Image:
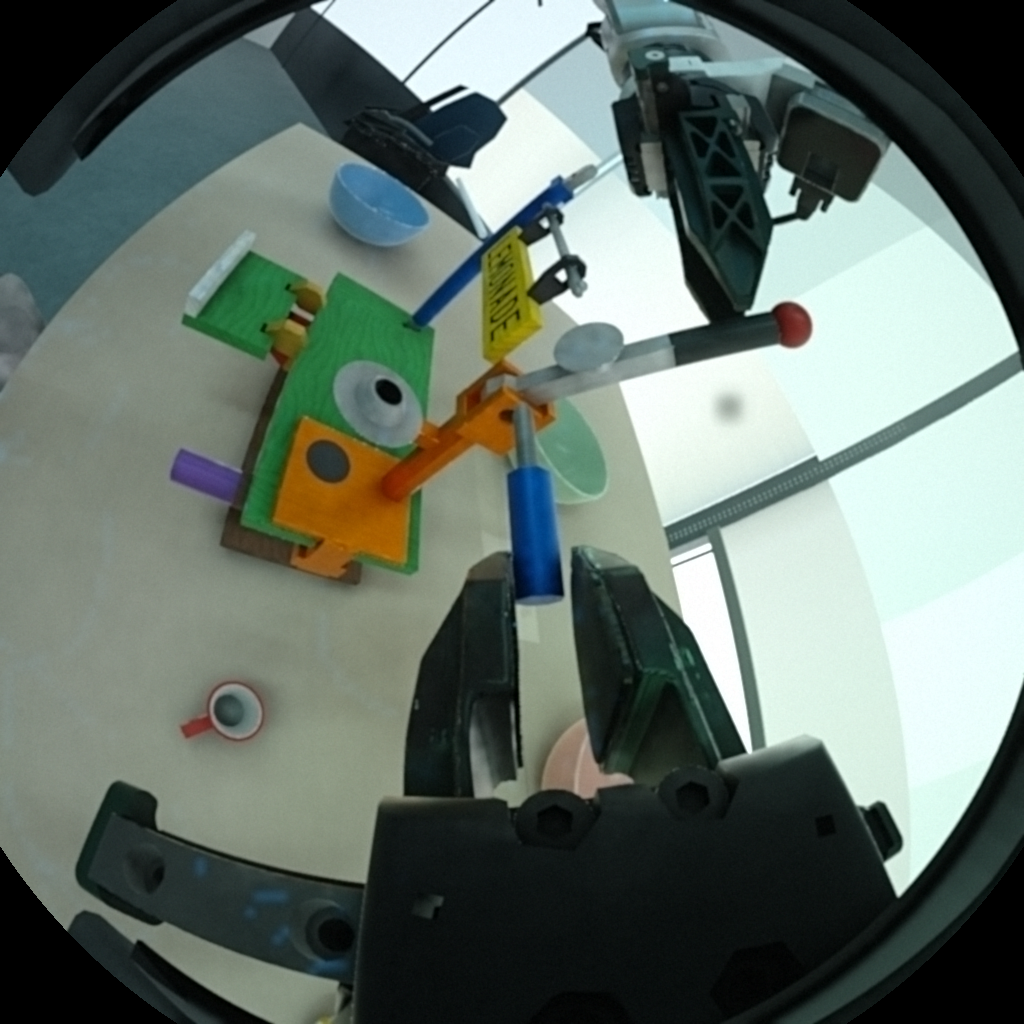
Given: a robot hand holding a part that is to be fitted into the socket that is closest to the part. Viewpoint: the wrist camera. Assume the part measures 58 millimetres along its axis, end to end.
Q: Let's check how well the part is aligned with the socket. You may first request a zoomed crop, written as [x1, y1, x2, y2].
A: [380, 280, 620, 520]
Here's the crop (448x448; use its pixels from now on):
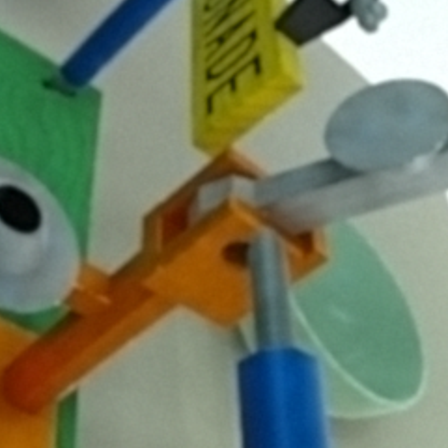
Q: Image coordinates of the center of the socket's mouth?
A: [238, 255]
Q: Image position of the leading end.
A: [264, 234]
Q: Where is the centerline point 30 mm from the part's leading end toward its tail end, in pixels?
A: [280, 401]
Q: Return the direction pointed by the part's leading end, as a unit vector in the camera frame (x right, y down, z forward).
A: [-0.06, -0.91, 0.40]
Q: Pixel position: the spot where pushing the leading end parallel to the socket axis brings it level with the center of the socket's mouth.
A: [260, 193]
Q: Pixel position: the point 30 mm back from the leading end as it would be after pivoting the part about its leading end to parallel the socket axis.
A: [278, 391]
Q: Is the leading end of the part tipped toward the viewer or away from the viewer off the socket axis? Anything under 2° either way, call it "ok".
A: toward
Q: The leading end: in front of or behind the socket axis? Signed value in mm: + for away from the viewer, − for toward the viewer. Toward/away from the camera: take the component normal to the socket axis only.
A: -15.3
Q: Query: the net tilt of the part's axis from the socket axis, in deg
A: 5.7°
